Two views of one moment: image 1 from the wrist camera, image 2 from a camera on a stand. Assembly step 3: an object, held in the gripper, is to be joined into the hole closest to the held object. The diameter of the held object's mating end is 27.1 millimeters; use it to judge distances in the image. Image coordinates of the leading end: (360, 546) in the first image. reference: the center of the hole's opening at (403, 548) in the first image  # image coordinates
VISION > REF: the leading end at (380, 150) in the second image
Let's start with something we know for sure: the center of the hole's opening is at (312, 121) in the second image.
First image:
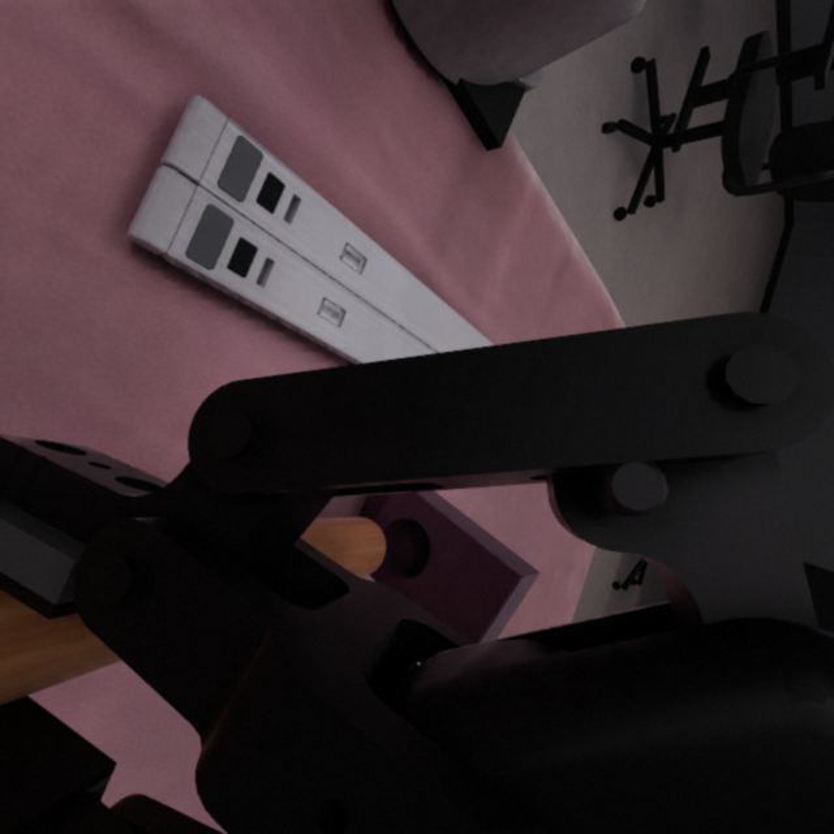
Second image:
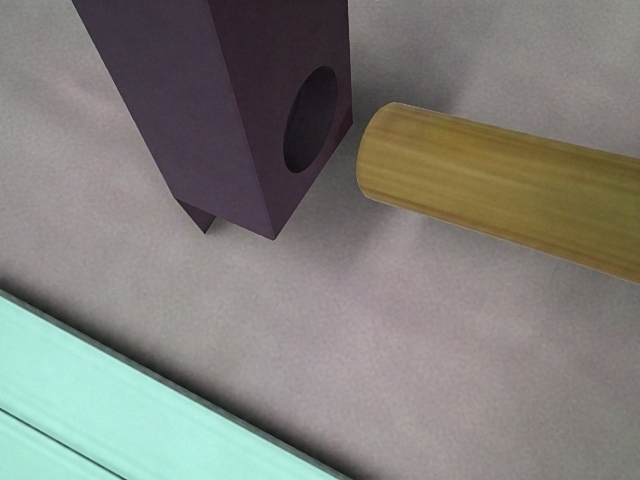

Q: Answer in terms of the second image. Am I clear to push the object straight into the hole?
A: No. Tilt the object's back end 3.6 degrees down in the image and 11.8 degrees farther from the camera, pivoting on its leading end. Shift the object 1.3 mm up in the image and 14.8 mm closer to the camera. Then guide it straight in.
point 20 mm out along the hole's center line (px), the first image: (382, 548)
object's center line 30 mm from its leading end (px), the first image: (331, 550)
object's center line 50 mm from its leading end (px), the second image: (566, 201)
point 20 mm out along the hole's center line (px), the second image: (382, 145)
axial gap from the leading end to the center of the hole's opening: 15.8 mm
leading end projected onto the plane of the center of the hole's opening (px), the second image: (329, 132)
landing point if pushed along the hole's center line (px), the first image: (378, 546)
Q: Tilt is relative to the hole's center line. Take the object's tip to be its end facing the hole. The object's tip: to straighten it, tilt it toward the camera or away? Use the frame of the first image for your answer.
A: Toward, by 11.9°.
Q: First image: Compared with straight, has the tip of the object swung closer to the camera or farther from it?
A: farther
